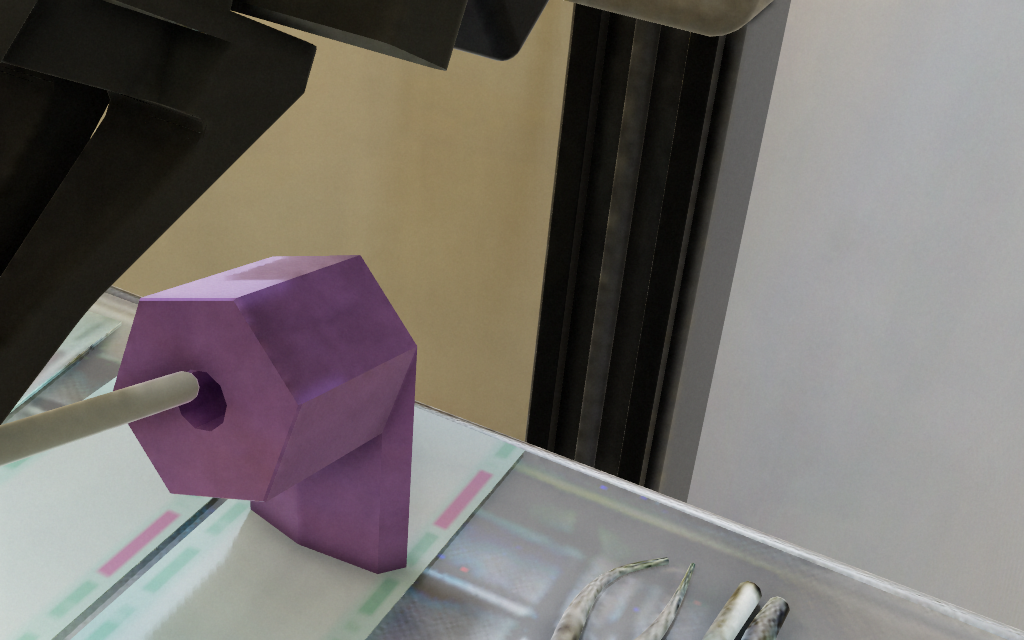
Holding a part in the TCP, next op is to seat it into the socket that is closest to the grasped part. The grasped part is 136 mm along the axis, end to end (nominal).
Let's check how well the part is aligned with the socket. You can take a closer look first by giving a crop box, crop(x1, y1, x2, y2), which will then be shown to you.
crop(40, 260, 290, 510)
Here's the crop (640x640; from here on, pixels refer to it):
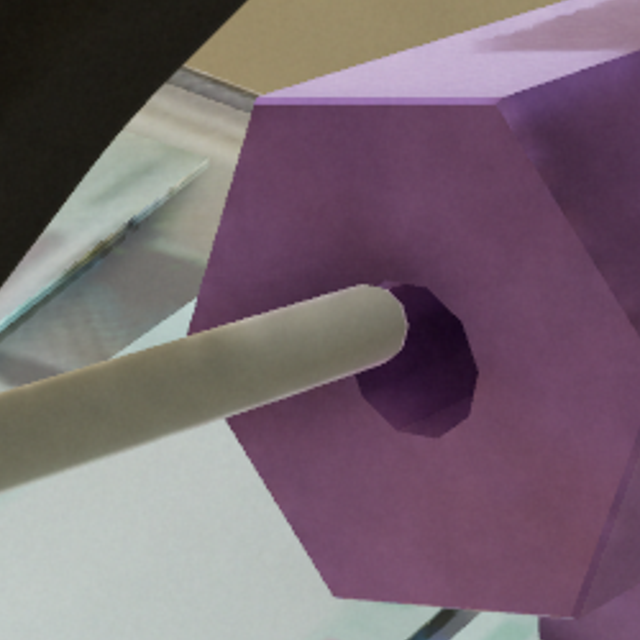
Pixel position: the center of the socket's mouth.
(411, 359)
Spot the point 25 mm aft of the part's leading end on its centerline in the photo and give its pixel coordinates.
(94, 413)
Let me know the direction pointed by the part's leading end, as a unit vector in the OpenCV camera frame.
[0.45, -0.17, 0.88]
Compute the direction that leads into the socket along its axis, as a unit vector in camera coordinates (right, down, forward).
[0.43, -0.23, 0.87]
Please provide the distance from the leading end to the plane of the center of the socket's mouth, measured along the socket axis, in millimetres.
4.8 mm
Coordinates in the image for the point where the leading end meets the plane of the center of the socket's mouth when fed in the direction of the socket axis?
(428, 301)
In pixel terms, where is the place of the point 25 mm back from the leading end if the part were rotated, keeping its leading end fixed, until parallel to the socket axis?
(104, 438)
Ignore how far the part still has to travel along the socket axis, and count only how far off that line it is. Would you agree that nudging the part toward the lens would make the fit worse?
Yes
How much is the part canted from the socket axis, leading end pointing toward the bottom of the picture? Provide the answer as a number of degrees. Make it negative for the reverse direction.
+4
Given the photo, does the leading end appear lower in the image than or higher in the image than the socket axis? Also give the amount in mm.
higher, 3.2 mm
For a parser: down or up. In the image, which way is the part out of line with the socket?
up
